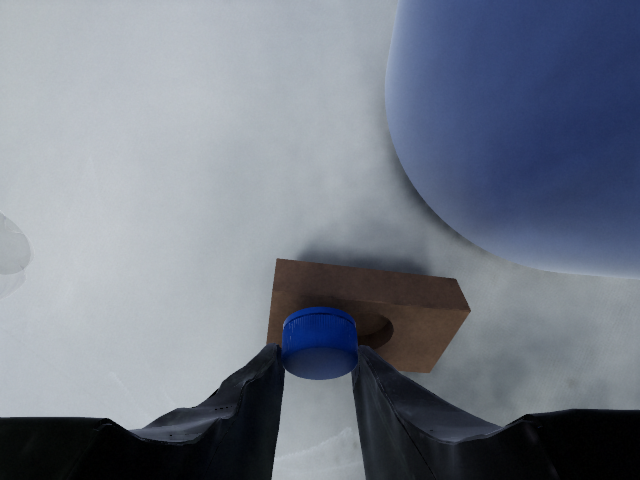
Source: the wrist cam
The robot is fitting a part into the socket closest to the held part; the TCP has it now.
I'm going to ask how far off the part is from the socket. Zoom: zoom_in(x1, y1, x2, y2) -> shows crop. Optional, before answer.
zoom_in(190, 140, 490, 440)
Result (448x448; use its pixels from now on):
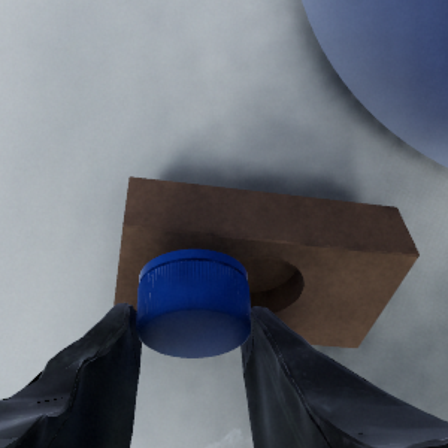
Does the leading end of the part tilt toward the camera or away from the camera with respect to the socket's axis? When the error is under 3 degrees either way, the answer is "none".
toward
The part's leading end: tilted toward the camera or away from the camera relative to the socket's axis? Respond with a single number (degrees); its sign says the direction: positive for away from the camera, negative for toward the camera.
-7
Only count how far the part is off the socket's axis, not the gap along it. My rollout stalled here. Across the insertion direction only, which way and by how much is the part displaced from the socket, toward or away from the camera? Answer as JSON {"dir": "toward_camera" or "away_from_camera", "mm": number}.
{"dir": "toward_camera", "mm": 22.2}
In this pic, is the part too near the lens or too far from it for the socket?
Too near
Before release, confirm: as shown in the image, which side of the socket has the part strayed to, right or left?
Left
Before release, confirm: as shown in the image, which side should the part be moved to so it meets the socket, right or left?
Right
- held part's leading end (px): (193, 279)
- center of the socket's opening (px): (255, 288)
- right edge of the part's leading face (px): (247, 276)
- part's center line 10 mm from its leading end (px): (193, 314)
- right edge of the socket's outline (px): (304, 284)
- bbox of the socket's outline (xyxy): [208, 256, 304, 316]
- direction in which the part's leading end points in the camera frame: [-0.01, -0.70, 0.71]
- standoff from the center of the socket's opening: 12.3 mm
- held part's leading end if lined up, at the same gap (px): (260, 322)
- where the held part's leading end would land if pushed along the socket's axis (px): (192, 245)
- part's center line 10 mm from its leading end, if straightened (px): (194, 312)
